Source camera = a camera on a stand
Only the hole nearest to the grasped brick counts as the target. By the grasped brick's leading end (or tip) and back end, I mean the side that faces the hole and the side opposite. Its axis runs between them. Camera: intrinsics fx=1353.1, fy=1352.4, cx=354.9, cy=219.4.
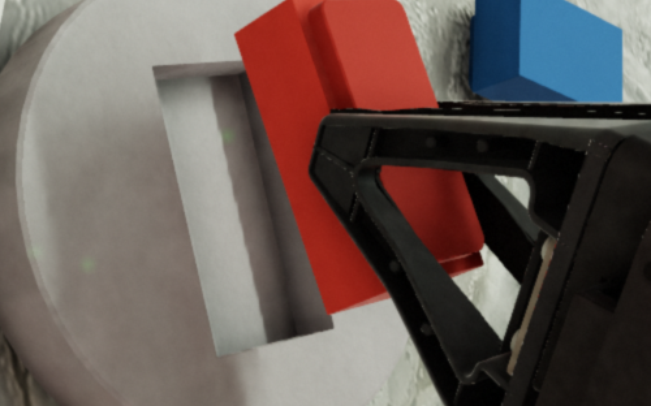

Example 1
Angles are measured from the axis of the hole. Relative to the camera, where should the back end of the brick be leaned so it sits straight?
Toward the camera
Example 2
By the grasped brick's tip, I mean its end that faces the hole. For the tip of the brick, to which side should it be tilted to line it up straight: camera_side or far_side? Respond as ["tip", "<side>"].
["tip", "far_side"]
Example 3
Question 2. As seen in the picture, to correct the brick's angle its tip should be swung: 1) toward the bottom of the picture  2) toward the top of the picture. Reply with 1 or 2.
2
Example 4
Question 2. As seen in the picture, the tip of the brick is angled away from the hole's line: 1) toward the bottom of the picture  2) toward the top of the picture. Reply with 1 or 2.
1
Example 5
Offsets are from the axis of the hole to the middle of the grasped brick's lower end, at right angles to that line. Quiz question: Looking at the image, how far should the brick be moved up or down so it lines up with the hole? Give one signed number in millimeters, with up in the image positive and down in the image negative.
-1.7 mm
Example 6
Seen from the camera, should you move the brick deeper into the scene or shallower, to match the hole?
Shallower
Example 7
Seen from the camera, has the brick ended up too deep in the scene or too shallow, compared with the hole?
Too deep
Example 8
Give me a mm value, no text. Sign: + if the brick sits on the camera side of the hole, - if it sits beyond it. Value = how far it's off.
-1.2
